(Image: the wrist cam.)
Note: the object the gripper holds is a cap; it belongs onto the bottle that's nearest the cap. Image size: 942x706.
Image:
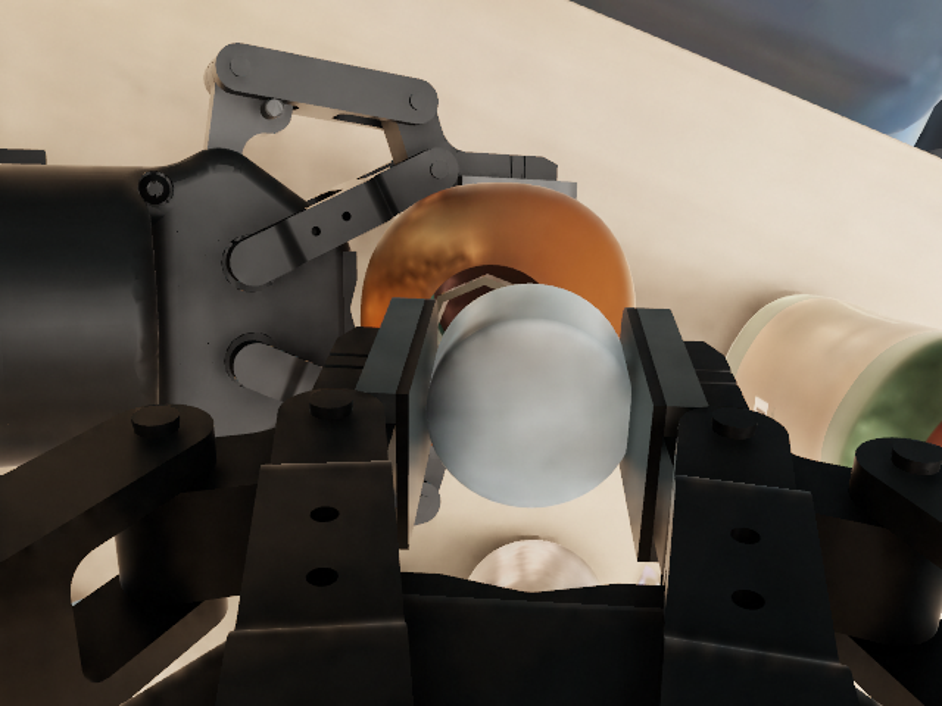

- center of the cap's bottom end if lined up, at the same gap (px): [475, 362]
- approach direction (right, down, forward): [0.06, -0.11, 0.99]
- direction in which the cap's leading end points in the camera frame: [0.05, -0.38, 0.92]
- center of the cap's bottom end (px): [529, 371]
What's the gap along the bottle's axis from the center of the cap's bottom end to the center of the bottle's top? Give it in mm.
Unclear from nearly end-on: roughly 24 to 44 mm. A side view would settle it.
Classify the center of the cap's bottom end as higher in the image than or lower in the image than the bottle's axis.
lower
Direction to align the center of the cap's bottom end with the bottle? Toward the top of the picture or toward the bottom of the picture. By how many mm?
up, 1.3 mm
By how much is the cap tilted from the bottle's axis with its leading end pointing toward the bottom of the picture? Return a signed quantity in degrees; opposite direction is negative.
-16
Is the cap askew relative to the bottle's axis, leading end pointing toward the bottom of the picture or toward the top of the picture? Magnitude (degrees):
up, 16°
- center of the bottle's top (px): [484, 342]
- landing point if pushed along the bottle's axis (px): [530, 350]
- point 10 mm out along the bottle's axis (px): [482, 348]
